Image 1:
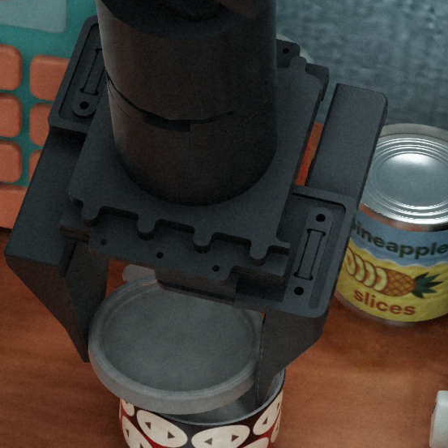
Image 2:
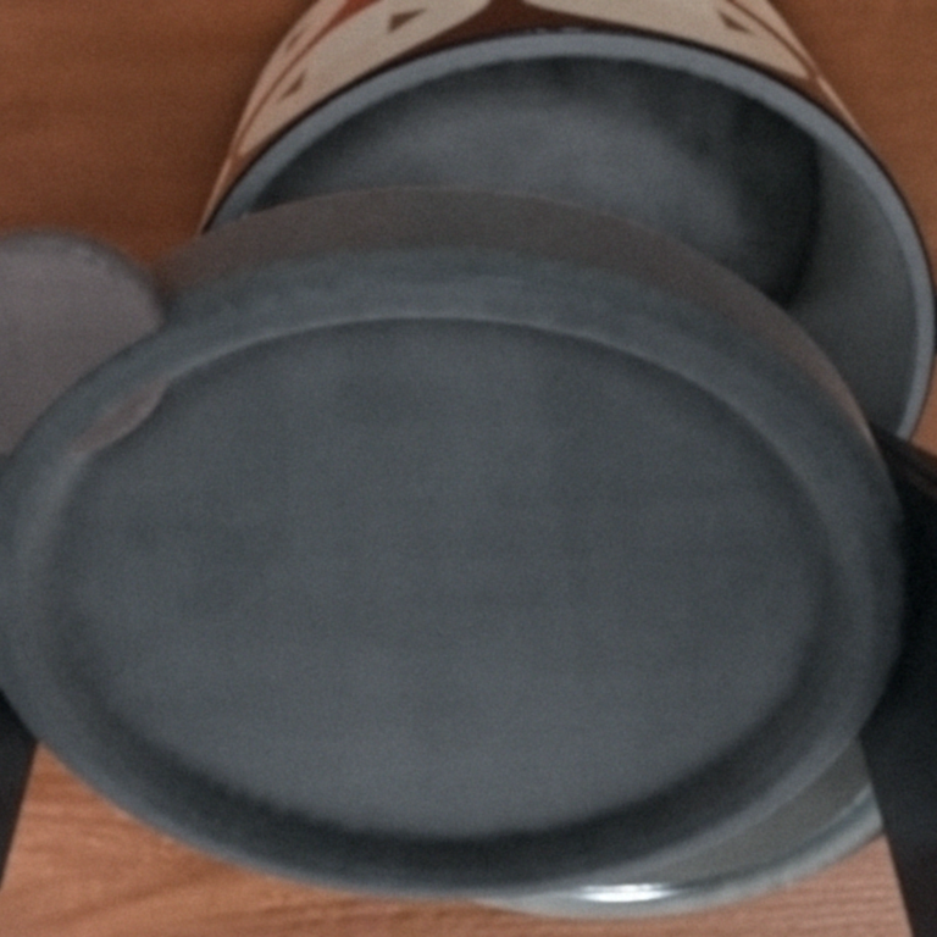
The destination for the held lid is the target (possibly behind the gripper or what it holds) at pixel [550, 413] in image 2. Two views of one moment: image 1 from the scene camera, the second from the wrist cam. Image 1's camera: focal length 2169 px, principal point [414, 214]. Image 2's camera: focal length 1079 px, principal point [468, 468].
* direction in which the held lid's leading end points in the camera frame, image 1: [-0.11, 0.74, 0.67]
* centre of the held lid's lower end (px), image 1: [177, 349]
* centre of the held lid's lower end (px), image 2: [442, 577]
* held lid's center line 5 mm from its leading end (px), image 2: [440, 624]

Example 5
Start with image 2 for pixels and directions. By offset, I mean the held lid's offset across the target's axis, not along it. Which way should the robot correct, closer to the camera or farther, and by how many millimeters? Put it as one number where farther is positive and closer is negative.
-6.6 mm
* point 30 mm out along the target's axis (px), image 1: [208, 309]
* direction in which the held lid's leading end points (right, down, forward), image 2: [0.01, -0.64, 0.77]
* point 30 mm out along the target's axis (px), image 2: [581, 705]
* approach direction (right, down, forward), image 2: [-0.01, -0.64, 0.76]
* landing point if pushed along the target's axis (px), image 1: [176, 371]

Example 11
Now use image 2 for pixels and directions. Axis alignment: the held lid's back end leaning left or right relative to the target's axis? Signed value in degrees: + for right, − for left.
-0.9

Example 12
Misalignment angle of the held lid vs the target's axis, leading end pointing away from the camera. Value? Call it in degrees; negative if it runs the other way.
0.4

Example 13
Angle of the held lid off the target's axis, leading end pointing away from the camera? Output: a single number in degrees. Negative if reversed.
0.4
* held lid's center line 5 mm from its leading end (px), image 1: [178, 340]
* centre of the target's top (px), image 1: [204, 364]
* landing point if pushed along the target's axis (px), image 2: [444, 477]
